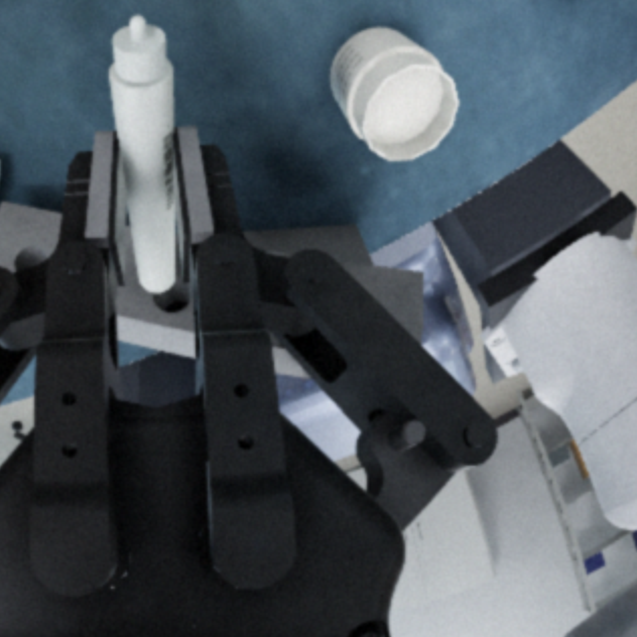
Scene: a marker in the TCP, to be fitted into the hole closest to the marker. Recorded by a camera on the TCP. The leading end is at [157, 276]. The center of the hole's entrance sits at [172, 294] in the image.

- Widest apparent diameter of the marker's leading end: 37 px
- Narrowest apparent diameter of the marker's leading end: 32 px
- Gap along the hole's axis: 9.7 mm
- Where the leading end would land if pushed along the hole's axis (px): [160, 285]
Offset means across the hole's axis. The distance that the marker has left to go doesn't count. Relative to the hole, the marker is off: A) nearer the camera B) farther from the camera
B
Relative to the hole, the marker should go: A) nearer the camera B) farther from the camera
A
